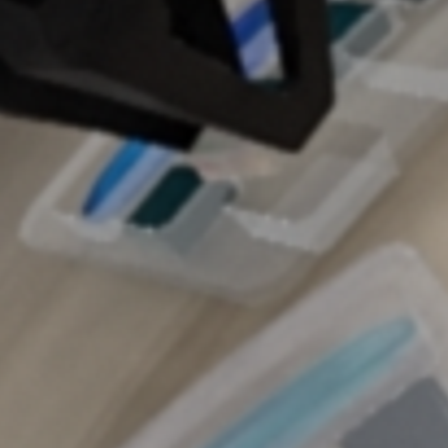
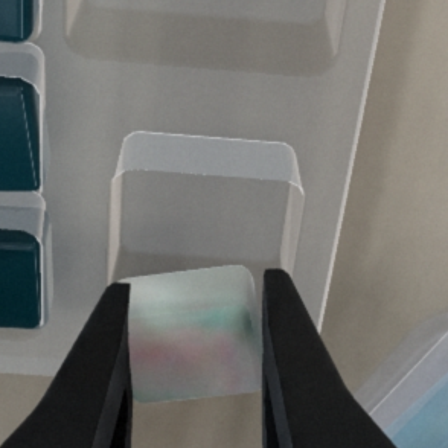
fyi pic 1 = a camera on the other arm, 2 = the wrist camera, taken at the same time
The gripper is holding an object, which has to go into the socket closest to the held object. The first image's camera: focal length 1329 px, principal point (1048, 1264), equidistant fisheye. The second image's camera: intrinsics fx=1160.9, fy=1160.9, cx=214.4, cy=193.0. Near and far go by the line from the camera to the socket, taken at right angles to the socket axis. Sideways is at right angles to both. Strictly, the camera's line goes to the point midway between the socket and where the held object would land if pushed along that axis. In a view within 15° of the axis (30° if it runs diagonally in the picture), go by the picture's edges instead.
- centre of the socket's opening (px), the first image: (300, 166)
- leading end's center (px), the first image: (263, 147)
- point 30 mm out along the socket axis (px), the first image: (240, 75)
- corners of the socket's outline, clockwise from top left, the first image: (300, 114), (388, 130), (301, 224), (216, 204)
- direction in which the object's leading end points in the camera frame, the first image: [-0.03, -0.03, 1.00]
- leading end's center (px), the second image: (190, 311)
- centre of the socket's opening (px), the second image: (202, 247)
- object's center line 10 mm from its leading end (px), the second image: (188, 360)
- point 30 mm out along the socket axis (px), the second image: (198, 390)
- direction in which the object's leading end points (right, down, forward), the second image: [0.01, -0.61, 0.79]
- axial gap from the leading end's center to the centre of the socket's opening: 10.7 mm
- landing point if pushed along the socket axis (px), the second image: (192, 264)
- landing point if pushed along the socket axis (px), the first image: (284, 178)
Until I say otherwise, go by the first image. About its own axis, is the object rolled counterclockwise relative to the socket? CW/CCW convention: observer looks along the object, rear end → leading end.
yes
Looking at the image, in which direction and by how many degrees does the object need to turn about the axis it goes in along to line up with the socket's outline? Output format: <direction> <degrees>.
clockwise 15
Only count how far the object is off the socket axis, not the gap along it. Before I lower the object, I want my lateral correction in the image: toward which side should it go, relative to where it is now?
The right.
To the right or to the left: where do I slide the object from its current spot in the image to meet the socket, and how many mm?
To the right, 4.0 mm
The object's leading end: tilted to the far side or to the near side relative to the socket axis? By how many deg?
0 degrees
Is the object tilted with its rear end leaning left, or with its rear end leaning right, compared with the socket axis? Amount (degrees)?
0 degrees
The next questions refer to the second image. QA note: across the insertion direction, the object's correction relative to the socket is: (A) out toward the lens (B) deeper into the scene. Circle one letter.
A
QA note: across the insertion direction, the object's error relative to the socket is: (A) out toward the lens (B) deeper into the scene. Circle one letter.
B
